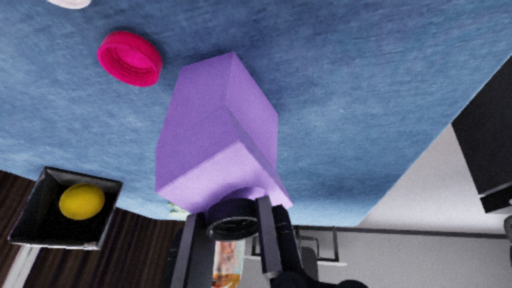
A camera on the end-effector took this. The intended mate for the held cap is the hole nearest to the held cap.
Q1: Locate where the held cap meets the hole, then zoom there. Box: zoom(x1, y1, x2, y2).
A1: zoom(140, 148, 280, 288)
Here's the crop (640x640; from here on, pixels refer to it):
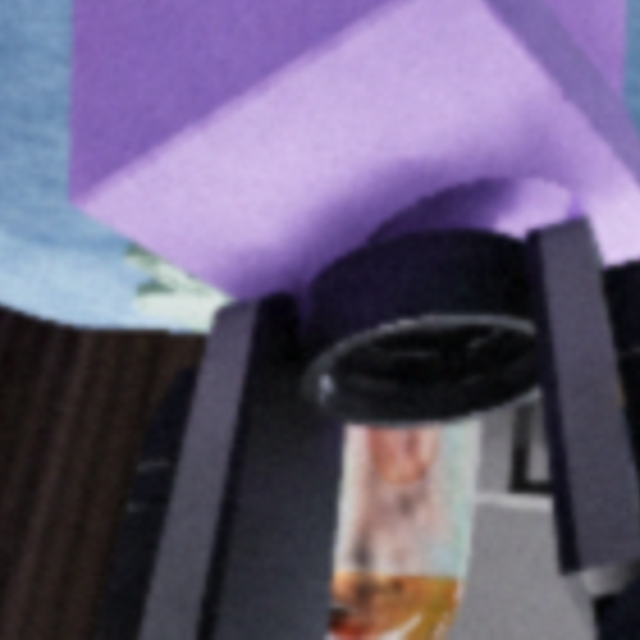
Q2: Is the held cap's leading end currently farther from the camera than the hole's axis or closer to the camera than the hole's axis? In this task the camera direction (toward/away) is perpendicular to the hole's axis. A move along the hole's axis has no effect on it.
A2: Closer
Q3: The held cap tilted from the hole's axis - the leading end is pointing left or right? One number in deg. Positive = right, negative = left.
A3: 10
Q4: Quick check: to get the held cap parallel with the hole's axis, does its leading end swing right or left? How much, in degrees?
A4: 10 degrees left
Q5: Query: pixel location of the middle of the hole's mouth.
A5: (471, 261)
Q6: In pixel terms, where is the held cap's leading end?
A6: (430, 287)
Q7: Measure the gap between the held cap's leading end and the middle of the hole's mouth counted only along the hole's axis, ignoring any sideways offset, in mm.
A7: 3.3
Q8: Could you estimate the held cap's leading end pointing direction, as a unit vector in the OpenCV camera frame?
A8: [-0.14, -0.73, 0.67]
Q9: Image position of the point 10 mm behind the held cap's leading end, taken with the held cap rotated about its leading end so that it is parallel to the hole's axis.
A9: (452, 366)
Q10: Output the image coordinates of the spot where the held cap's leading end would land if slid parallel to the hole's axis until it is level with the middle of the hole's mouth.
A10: (423, 263)
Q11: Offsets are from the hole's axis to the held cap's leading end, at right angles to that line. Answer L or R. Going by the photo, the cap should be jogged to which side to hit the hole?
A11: R
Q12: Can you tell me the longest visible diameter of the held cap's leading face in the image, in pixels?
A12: 258
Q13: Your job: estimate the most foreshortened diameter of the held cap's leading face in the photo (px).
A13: 119
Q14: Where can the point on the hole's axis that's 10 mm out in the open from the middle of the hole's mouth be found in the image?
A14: (495, 334)
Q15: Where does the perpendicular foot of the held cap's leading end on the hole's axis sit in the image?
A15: (479, 285)
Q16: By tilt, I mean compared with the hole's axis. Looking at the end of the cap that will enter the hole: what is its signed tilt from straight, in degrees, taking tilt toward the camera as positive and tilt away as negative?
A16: 5°
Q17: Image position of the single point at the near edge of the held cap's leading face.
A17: (407, 225)
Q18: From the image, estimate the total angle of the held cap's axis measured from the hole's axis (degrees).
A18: 11
